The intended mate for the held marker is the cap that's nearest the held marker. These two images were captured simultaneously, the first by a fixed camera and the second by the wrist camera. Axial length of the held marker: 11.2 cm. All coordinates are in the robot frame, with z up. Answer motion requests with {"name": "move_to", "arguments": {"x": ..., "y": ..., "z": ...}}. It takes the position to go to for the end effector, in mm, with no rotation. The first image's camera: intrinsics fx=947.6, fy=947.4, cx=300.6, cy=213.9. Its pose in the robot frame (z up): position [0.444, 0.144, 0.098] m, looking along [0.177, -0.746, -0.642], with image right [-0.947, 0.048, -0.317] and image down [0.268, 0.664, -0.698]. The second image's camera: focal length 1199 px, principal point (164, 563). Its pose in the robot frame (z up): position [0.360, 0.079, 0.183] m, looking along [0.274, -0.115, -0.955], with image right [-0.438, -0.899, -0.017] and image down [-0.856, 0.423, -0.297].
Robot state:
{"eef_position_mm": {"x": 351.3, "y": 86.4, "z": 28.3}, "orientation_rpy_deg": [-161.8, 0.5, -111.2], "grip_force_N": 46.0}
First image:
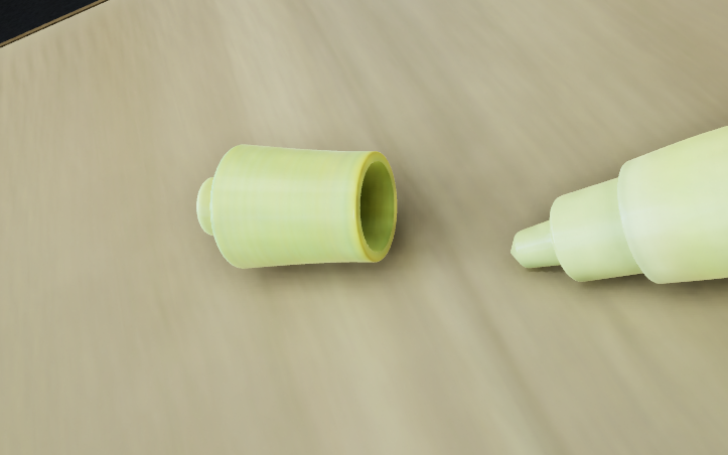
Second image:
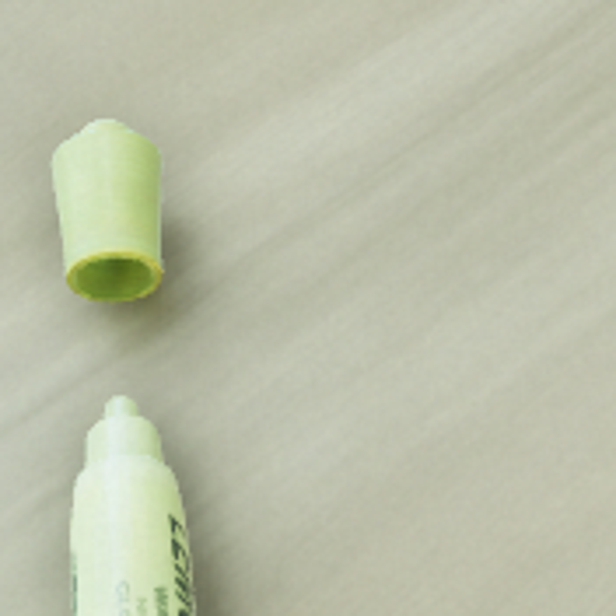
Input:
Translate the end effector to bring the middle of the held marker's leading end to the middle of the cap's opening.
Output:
{"name": "move_to", "arguments": {"x": 367.2, "y": 79.5, "z": 37.0}}
